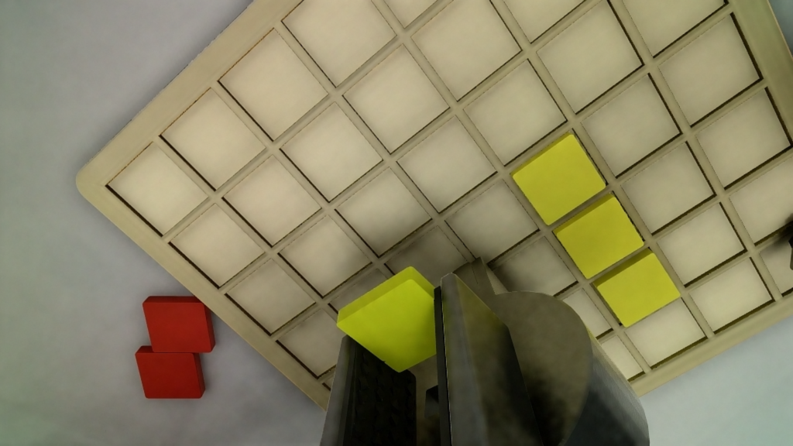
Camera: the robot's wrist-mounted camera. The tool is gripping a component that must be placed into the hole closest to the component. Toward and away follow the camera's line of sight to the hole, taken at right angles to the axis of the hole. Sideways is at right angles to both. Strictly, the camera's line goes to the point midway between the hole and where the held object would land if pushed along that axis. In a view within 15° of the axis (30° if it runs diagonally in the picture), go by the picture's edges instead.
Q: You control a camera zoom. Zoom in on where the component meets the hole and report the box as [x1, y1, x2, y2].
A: [310, 176, 580, 446]
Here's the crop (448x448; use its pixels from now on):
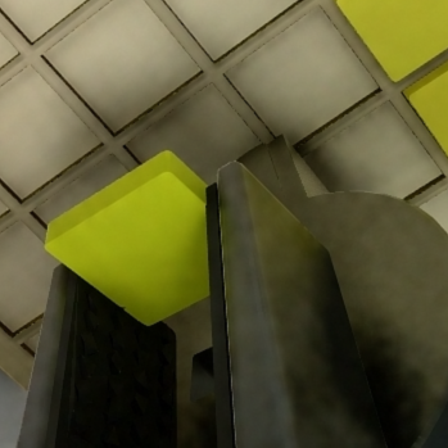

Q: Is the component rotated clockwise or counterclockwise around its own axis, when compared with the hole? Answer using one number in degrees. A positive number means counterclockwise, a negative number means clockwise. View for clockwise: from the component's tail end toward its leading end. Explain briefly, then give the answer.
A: Across its leading end, its midline runs from [147, 316] to [269, 252]
Matched to the hole, that would run from [147, 316] to [269, 251]
So it's rolled about 1° clockwise
Answer: -1

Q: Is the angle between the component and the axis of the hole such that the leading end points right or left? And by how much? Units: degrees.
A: Right, 6 deg

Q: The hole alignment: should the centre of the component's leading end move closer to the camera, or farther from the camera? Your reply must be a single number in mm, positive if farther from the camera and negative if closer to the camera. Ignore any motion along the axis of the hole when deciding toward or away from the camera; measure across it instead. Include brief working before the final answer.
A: Leading end at [206, 285], hole at [263, 345]
Gap along the axis ≈ 15.8 mm
Pushed straight in, it lands at [261, 345]
Its miss has a component of 1.9 px farther from the camera
Scale that way ≈ 3.84 px/mm
Offset = 1.9 / 3.84 = 0.5 mm
Answer: -0.5

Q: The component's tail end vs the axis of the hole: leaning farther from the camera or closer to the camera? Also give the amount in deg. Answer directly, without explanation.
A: Closer, 7 deg

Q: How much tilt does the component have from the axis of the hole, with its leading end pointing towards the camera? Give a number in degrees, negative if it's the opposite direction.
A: -7

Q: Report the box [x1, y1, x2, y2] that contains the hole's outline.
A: [189, 287, 346, 403]

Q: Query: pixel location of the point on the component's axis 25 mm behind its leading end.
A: [103, 198]

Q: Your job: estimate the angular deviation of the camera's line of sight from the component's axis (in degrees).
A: 51 deg

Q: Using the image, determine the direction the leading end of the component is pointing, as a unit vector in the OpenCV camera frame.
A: [0.65, 0.63, 0.43]
